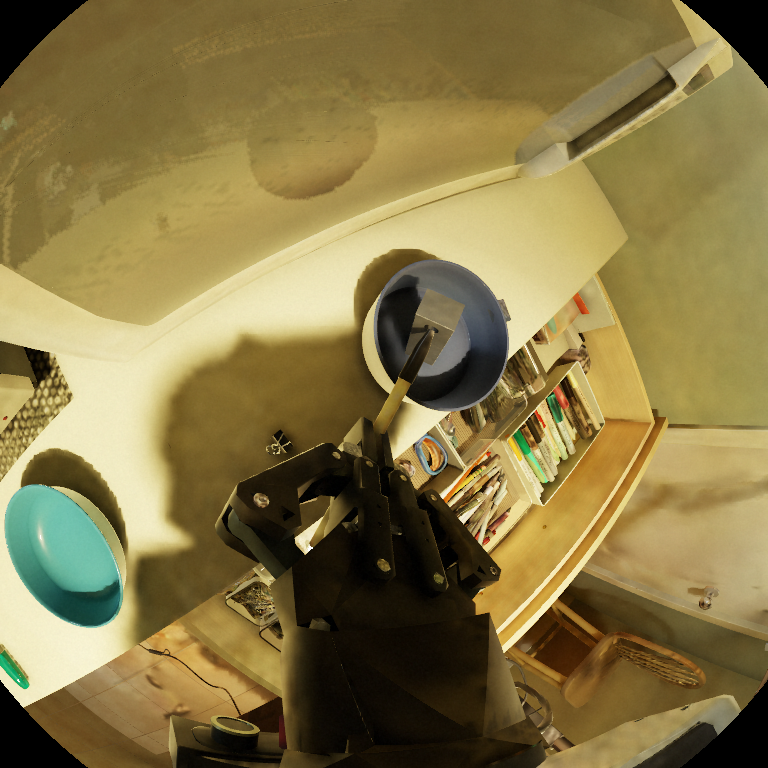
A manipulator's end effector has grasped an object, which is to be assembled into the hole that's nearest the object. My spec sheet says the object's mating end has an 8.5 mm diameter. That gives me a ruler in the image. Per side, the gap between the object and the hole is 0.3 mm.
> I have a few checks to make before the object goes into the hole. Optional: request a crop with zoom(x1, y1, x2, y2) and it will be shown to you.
zoom(390, 300, 490, 400)
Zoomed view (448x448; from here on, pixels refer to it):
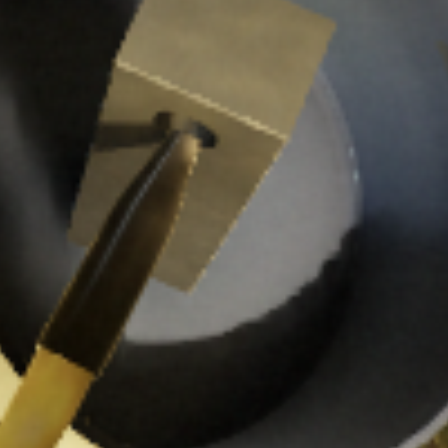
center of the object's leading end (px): (186,136)
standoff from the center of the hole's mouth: 1.5 mm
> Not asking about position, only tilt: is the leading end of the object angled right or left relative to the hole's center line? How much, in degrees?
right, 4 degrees
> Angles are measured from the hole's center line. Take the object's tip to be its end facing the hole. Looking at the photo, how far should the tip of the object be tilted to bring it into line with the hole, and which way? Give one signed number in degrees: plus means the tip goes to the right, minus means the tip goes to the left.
-4°
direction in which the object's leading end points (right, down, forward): [0.47, -0.88, 0.07]
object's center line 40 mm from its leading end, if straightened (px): (63,408)
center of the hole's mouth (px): (185,129)
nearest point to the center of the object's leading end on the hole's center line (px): (181,139)
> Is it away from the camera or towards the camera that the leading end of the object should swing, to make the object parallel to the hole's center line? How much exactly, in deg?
away, 7 degrees
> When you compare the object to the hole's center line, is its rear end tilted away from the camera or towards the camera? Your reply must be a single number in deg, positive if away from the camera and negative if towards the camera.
7
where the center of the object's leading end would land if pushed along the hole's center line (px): (190,126)
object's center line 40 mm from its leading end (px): (44,404)
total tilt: 8 degrees
